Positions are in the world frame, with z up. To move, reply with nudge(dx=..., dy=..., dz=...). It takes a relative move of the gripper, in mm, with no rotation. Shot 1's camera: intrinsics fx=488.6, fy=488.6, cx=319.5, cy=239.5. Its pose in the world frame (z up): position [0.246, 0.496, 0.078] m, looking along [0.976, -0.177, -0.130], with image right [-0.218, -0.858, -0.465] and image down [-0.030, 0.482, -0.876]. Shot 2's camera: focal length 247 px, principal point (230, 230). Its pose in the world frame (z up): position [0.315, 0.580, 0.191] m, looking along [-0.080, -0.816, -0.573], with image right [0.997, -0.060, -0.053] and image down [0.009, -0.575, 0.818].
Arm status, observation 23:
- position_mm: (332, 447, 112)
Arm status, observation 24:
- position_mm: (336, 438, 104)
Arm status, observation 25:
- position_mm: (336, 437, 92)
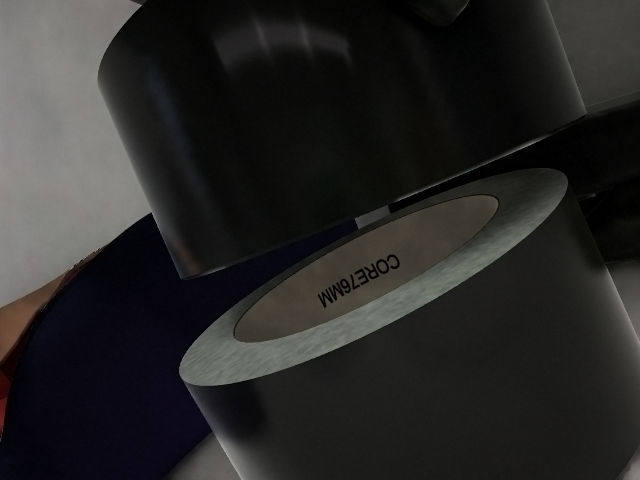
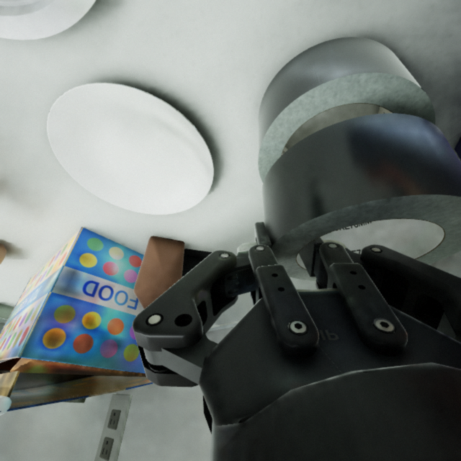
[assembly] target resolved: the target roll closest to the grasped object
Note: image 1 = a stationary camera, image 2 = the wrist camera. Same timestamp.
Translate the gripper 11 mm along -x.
nudge(dx=-11, dy=0, dz=0)

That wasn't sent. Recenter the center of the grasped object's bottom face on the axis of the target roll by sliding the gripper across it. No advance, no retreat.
nudge(dx=-5, dy=12, dz=0)
